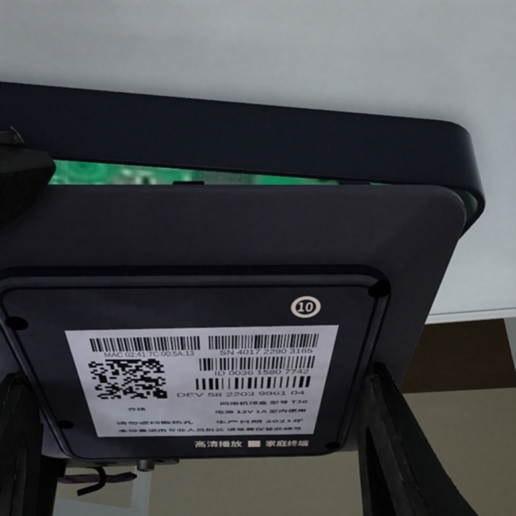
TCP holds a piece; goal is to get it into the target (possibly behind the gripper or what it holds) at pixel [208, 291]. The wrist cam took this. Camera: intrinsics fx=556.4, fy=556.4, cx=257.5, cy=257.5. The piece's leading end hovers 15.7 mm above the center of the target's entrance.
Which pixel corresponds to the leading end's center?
(201, 345)
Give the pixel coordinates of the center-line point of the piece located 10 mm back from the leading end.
(199, 379)
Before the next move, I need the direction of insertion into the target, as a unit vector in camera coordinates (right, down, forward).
[-0.01, -0.88, 0.47]
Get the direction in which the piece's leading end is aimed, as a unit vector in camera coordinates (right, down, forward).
[-0.04, -0.72, 0.70]
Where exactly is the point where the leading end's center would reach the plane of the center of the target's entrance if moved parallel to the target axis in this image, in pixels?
(203, 288)
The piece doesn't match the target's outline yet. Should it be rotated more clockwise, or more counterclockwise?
It should be rotated more clockwise.
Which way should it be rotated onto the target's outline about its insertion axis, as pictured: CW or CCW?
CW
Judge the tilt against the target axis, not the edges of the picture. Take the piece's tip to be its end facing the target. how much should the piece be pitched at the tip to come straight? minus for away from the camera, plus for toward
+16°
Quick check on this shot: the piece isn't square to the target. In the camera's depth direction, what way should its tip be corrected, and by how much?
Toward the camera, 16°
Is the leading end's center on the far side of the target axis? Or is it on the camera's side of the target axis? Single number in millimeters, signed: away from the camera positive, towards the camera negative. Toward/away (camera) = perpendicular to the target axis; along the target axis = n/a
-1.5
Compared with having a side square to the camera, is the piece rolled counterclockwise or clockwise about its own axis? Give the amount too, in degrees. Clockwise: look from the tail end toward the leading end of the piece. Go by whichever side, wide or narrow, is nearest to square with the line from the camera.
4° counterclockwise
